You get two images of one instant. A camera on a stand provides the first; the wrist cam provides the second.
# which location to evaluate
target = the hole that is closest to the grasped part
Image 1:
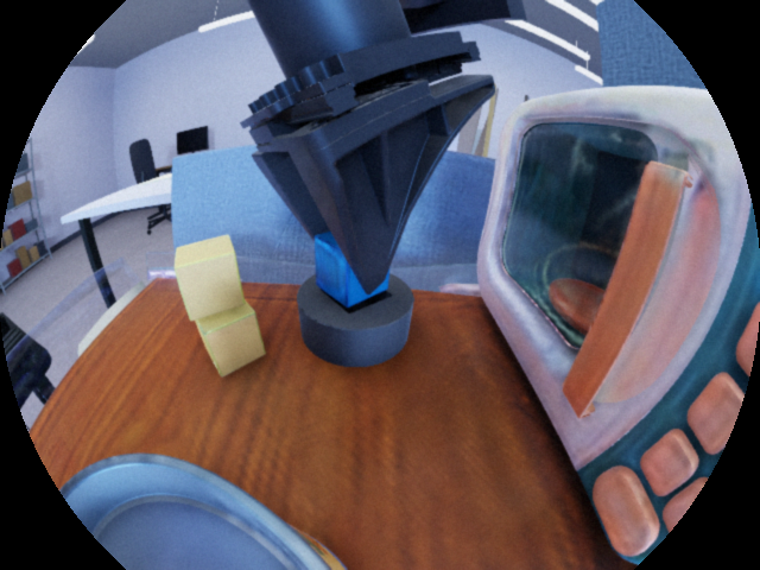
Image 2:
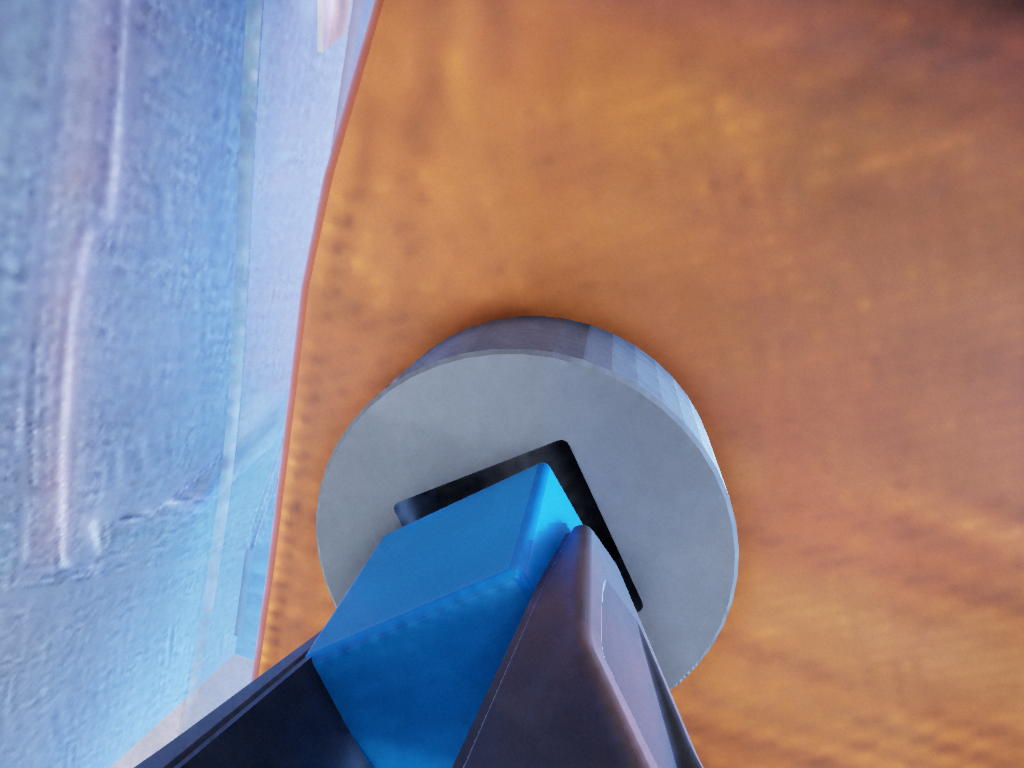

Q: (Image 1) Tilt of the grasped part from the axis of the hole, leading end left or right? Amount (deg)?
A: 0°

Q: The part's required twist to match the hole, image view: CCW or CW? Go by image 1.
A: CW

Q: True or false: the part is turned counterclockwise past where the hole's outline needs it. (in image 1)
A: True

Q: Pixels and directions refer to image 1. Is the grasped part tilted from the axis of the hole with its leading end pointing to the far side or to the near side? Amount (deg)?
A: 0°

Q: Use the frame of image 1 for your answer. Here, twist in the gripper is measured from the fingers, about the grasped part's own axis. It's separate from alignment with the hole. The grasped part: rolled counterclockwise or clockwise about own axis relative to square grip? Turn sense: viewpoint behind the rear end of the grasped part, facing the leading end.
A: Counterclockwise

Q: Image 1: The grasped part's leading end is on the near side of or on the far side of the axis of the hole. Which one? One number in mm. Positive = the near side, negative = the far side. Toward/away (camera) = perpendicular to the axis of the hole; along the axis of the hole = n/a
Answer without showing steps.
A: 0
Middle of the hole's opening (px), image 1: [355, 291]
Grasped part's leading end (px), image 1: [351, 287]
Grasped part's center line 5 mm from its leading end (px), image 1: [351, 279]
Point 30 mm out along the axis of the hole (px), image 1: [357, 241]
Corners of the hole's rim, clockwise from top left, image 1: [319, 288], [361, 274], [393, 295], [348, 314]
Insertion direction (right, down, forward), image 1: [-0.07, 0.86, 0.50]
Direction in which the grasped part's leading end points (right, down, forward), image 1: [-0.07, 0.86, 0.50]
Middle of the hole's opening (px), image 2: [517, 557]
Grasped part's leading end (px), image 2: [510, 578]
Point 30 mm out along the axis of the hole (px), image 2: [480, 695]
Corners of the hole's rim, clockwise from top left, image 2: [390, 505], [565, 437], [646, 610], [475, 663]
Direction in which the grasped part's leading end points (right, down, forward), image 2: [0.15, -0.28, 0.95]
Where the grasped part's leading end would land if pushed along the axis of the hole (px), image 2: [512, 569]
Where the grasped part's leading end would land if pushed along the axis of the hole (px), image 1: [351, 291]

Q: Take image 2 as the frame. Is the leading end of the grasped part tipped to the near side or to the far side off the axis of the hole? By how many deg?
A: 0°
